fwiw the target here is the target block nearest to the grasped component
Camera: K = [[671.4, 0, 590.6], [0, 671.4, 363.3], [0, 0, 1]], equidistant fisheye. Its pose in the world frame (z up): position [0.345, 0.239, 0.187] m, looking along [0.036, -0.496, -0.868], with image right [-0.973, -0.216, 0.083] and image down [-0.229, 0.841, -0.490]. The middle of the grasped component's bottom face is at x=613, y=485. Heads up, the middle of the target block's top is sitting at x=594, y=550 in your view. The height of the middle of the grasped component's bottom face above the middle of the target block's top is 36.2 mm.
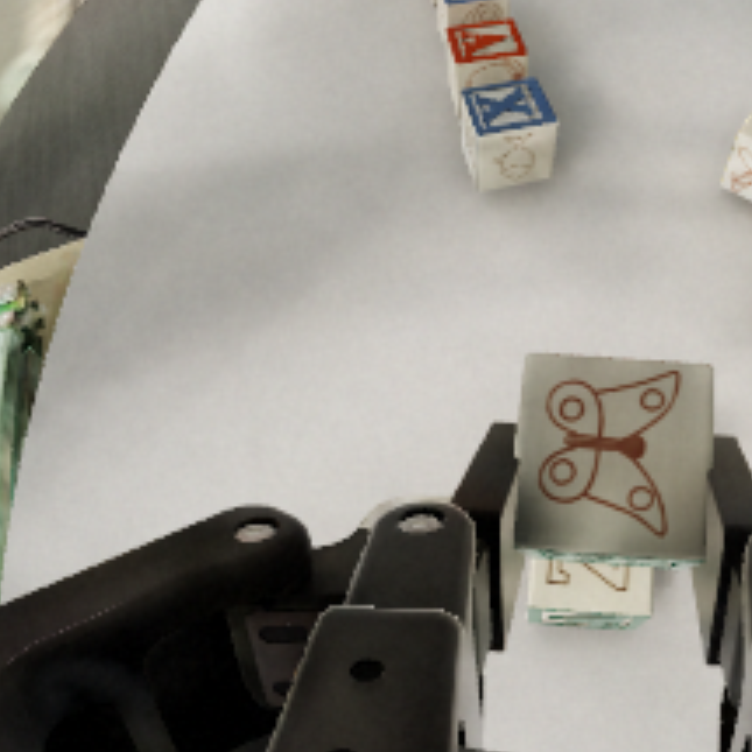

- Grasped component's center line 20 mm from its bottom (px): x=614, y=465
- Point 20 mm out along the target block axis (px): x=602, y=528
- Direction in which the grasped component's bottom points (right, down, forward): [0.02, 0.34, 0.94]
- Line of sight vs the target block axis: 14 degrees
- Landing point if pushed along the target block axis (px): x=596, y=534

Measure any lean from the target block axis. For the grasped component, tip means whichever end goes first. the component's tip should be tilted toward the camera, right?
yes

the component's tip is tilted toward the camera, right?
no

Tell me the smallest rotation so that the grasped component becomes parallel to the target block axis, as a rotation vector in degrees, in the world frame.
[11, -4, 0]

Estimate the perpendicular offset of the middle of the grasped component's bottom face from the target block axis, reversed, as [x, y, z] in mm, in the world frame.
[-0.5, 4.0, 0.0]

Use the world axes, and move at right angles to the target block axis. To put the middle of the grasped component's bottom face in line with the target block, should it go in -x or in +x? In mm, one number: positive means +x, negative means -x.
-0.5

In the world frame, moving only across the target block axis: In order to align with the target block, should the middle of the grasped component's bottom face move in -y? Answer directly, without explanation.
No

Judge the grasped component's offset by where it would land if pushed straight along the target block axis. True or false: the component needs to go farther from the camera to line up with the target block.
False

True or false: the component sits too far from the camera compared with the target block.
True
